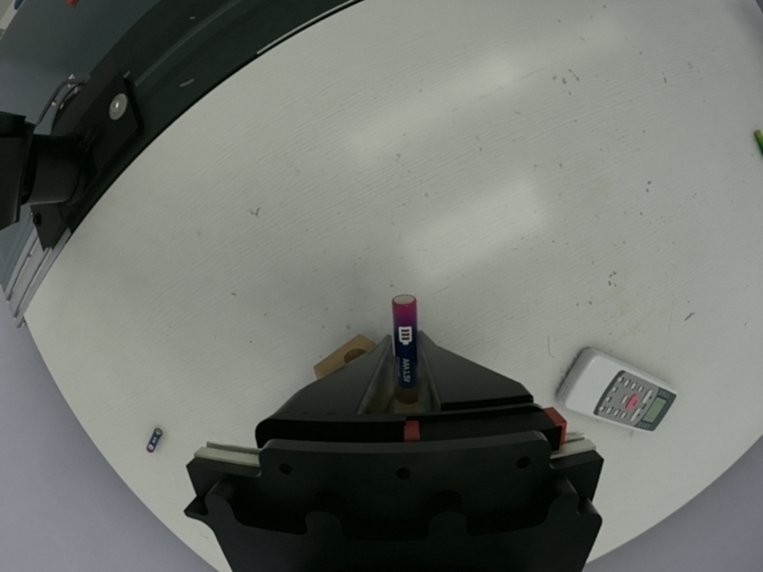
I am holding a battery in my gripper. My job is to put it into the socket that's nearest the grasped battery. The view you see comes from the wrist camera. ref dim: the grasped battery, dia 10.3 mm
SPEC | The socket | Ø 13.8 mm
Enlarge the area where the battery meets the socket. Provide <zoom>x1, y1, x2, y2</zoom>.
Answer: <zoom>330, 320, 450, 440</zoom>
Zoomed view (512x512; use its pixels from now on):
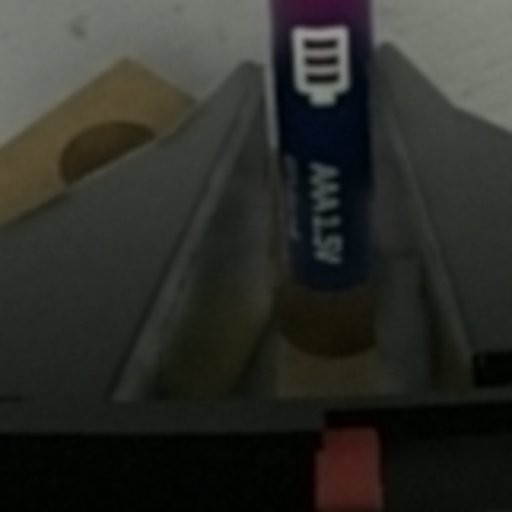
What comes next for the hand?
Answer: Tilt the battery's rear end 10° towards the camera, pivoting on its leading end. Move the battery 1.7 mm towards the camera. Then slide it straight in.
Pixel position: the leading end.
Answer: (332, 273)
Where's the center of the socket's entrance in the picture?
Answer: (334, 308)
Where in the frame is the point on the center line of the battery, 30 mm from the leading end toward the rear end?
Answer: (322, 42)
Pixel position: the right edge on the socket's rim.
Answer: (397, 306)
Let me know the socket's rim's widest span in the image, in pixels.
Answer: 125 px
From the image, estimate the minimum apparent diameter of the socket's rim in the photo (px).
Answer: 98 px
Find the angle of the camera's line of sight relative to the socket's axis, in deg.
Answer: 37°
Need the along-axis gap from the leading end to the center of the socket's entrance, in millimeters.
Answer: 4.1 mm
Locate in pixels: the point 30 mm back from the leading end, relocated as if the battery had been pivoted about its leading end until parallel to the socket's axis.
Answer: (327, 76)
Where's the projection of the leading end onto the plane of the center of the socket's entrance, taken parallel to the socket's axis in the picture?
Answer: (333, 296)
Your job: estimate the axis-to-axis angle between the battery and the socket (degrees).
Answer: 10°
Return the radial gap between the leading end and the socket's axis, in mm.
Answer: 1.7 mm
